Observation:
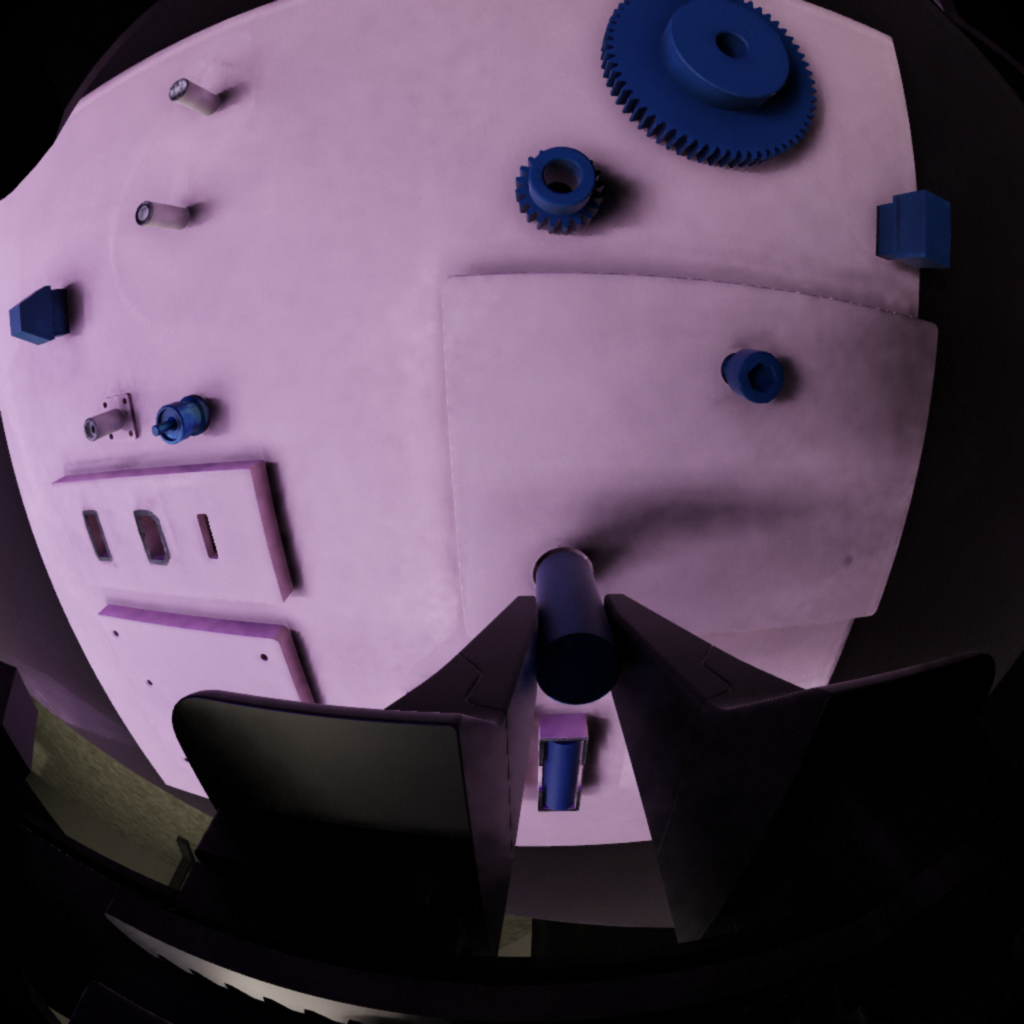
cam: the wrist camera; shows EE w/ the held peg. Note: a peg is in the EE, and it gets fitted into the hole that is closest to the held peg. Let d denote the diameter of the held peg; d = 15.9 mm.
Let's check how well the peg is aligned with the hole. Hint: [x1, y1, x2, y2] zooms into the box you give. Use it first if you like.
[360, 450, 670, 760]
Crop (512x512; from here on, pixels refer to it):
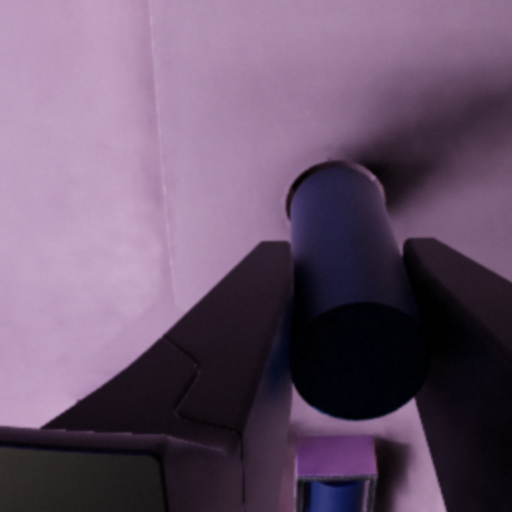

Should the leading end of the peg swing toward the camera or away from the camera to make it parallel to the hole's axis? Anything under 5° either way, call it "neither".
toward

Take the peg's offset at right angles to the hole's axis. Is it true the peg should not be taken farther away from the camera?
No

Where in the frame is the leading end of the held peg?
(337, 210)

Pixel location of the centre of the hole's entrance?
(335, 205)

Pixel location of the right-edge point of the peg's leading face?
(383, 204)

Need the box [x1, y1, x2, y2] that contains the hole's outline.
[286, 161, 384, 246]

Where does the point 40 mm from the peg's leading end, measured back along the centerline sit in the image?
(354, 325)

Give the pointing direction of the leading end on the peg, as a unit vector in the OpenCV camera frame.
[0.05, -0.22, 0.97]

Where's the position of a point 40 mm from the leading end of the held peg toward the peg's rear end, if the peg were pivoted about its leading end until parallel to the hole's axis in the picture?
(354, 372)

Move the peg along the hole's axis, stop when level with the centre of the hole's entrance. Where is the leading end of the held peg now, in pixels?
(335, 197)
